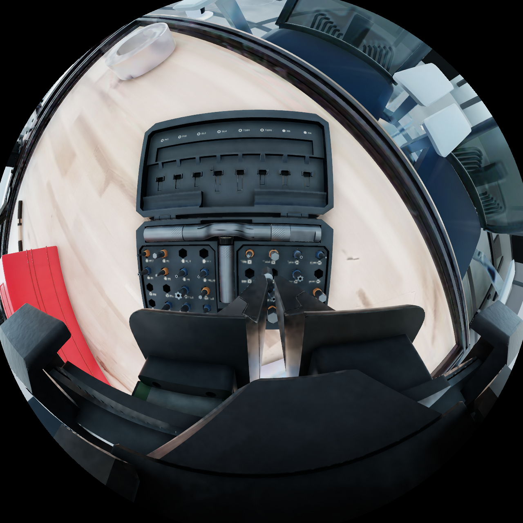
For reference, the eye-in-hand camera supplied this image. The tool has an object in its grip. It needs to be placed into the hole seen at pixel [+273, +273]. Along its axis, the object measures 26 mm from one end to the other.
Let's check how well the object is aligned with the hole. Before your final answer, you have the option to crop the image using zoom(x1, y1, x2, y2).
zoom(230, 190, 330, 290)
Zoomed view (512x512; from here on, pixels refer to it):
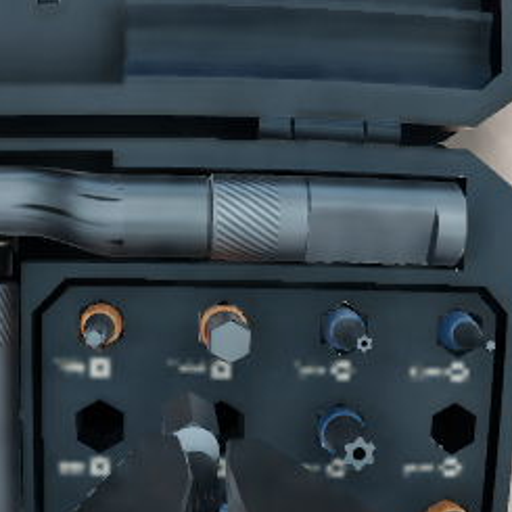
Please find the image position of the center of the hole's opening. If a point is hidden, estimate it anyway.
[221, 427]
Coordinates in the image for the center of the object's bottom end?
[187, 416]
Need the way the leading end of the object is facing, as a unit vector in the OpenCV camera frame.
[-0.03, -0.36, 0.93]
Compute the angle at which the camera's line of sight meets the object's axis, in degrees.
25 deg
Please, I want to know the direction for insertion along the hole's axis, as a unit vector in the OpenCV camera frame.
[0.00, -0.16, 0.99]
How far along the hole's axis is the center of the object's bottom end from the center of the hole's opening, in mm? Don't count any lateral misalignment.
Hard to tell from nearly end-on: probably 16 to 32 mm. A look from the side would settle it.
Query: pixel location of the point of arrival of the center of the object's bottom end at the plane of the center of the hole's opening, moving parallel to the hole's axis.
[183, 384]
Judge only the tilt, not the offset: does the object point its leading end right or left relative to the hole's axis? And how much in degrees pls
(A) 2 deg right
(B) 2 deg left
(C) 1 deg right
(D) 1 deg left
B
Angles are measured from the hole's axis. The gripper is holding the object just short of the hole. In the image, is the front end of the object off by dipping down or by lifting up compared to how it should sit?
up
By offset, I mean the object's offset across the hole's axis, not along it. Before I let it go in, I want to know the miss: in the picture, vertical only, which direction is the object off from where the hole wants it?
Up
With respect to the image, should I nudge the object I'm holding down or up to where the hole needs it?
down
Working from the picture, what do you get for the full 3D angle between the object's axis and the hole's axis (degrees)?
12 deg
